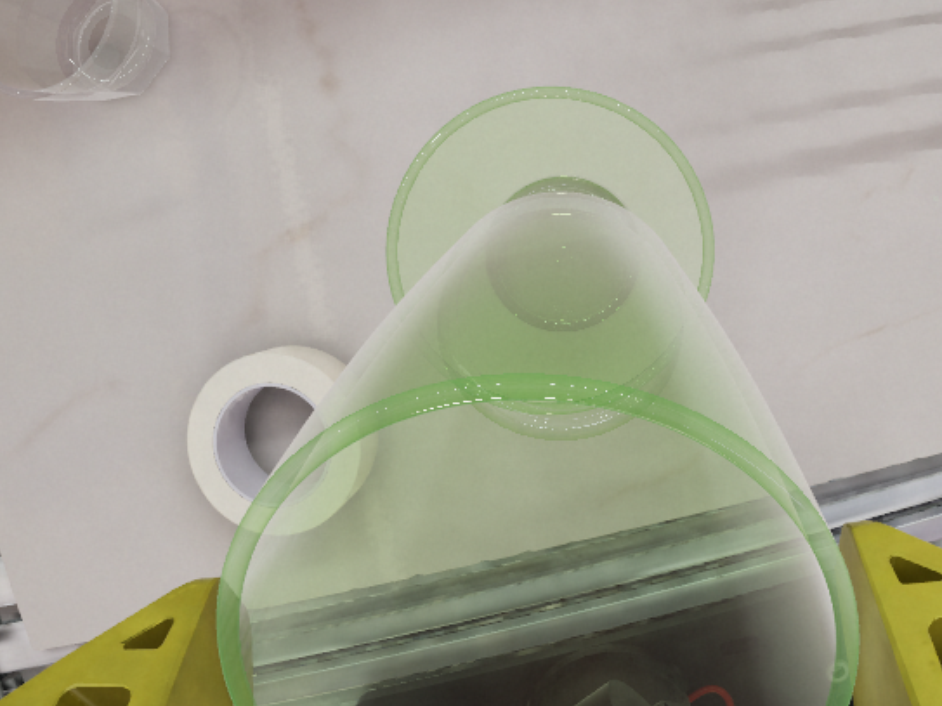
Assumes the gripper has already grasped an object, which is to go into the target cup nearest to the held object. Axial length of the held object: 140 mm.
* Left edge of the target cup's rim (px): (394, 252)

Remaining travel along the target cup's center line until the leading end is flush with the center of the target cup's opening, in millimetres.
Hard to tell when looking along the axis: about 0 to 22 mm. A side view would settle it.
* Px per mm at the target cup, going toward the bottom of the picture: 4.0
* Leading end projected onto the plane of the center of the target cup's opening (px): (562, 310)
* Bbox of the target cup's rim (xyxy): [396, 96, 704, 404]

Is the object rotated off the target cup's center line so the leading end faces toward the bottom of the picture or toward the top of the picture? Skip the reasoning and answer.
Up

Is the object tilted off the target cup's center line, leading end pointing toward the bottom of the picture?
No

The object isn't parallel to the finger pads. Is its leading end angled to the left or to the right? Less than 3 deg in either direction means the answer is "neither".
neither

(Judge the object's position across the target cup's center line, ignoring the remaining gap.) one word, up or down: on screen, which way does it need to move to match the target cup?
up

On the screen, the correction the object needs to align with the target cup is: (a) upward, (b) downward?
(a) upward
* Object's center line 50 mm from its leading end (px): (554, 395)
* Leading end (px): (561, 311)
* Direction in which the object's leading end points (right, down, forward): [-0.06, -0.38, 0.92]
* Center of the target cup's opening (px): (549, 250)
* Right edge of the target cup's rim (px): (705, 250)
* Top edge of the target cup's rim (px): (549, 95)
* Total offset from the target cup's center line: 15.3 mm
